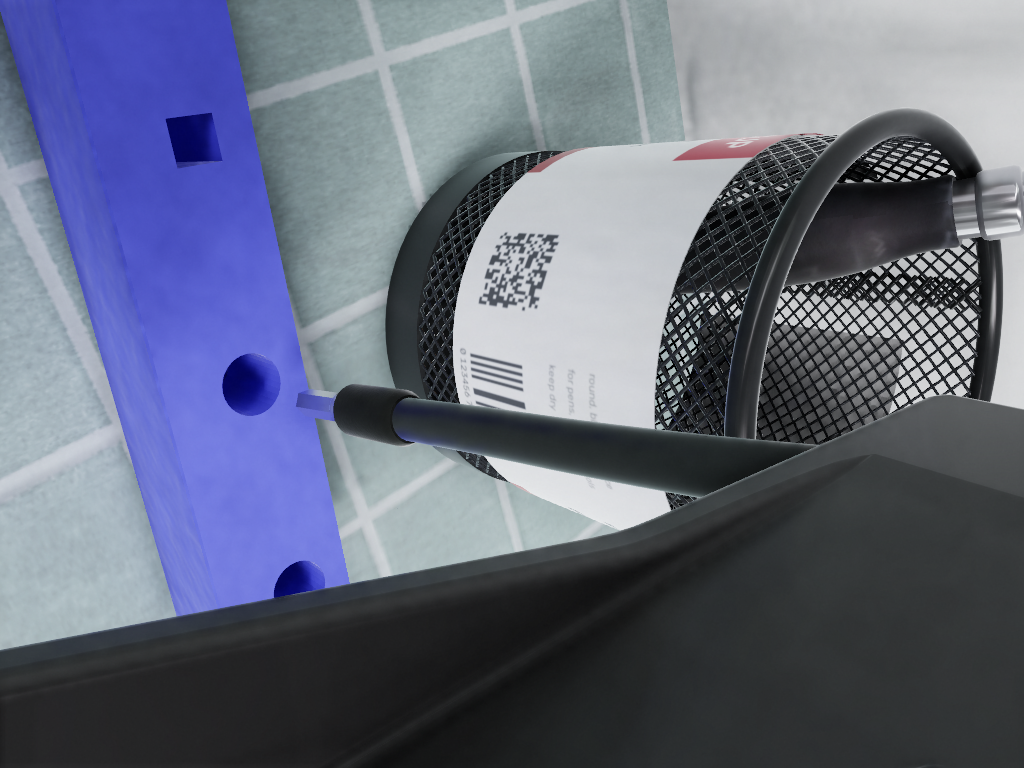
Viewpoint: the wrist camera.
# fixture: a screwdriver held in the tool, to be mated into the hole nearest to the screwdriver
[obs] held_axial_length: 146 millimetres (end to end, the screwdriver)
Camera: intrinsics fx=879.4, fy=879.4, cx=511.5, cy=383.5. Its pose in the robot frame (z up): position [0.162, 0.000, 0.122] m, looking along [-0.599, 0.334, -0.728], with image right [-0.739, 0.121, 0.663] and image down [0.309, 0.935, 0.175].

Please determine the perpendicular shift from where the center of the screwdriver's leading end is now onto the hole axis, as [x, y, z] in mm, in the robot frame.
[4.3, -2.8, 0.0]
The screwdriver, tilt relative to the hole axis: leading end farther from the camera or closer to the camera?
farther
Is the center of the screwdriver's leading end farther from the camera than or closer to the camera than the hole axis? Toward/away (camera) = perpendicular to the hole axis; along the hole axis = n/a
farther
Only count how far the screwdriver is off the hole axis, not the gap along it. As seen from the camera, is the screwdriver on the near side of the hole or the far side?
far
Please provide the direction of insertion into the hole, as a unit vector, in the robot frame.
[0.00, 0.00, -1.00]
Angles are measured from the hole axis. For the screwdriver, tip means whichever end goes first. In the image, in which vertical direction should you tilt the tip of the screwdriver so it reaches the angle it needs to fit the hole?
Up
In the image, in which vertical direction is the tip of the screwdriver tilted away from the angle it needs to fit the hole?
Down
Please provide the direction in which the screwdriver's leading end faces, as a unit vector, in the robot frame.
[0.00, 0.13, -0.99]
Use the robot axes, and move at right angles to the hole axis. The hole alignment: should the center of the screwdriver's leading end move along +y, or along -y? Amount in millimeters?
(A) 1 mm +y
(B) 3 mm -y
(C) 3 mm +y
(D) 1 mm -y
B
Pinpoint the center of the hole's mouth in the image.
(252, 384)
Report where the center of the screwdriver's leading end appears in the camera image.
(305, 402)
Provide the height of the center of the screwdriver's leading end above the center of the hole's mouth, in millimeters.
9 mm
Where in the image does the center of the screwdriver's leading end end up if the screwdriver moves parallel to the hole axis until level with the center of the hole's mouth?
(278, 391)
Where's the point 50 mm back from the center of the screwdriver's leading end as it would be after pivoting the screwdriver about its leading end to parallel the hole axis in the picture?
(505, 479)
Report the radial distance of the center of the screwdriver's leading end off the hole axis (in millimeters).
5 mm
